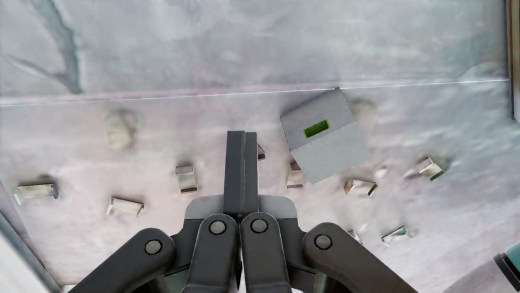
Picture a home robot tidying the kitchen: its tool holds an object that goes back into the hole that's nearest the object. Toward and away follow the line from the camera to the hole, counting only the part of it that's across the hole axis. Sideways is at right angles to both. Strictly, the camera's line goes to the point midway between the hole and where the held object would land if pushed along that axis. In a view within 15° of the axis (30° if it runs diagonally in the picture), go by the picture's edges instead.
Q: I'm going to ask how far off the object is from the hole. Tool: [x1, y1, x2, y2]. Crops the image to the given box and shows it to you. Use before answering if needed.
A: [130, 53, 370, 293]
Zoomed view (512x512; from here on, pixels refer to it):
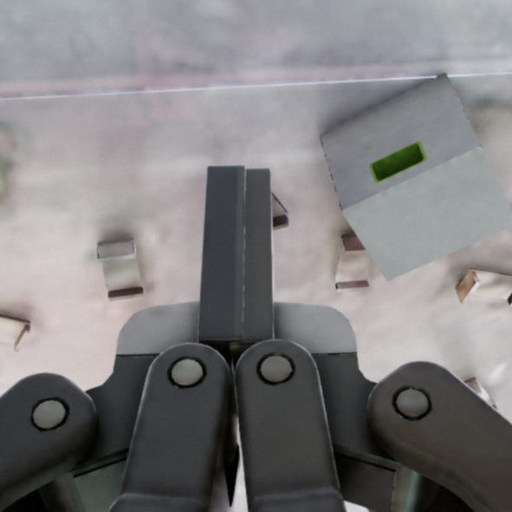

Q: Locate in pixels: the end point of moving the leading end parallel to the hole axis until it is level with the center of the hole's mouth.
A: (274, 229)

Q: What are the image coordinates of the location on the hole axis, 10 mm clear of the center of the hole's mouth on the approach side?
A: (378, 127)

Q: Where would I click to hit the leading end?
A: (270, 223)

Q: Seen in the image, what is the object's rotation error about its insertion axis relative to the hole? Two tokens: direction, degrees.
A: clockwise 13

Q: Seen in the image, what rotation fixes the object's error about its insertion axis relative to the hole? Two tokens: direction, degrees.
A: anticlockwise 13

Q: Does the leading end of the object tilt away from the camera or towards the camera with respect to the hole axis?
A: Away

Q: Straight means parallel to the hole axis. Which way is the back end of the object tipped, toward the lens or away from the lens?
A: Toward the lens

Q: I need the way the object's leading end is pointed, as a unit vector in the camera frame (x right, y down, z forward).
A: [0.41, 0.52, 0.75]

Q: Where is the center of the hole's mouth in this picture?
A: (397, 162)

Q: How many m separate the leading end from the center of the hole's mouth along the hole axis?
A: 0.0018 m
